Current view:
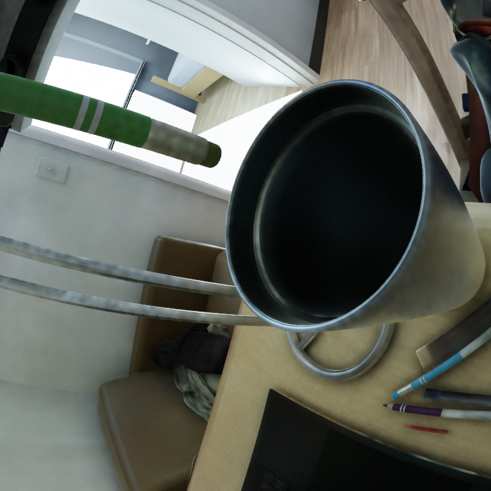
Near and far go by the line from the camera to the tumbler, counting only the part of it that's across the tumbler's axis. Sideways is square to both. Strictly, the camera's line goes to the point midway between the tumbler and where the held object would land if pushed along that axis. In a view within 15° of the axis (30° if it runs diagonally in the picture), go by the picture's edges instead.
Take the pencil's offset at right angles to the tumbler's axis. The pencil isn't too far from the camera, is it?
Yes, it is.

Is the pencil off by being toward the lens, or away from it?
Away from the lens, 1.5 mm.

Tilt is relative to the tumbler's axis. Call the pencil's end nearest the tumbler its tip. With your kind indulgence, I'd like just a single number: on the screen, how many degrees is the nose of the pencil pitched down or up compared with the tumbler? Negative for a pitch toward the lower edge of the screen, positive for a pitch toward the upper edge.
+2°

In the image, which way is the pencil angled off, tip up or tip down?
Tip up

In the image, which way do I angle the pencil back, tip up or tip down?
Tip down

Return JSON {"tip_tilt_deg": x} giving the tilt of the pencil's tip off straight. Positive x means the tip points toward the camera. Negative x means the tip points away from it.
{"tip_tilt_deg": -10}

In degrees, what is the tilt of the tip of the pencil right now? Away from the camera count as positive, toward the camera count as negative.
+10°

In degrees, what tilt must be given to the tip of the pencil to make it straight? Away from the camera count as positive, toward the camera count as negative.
-10°
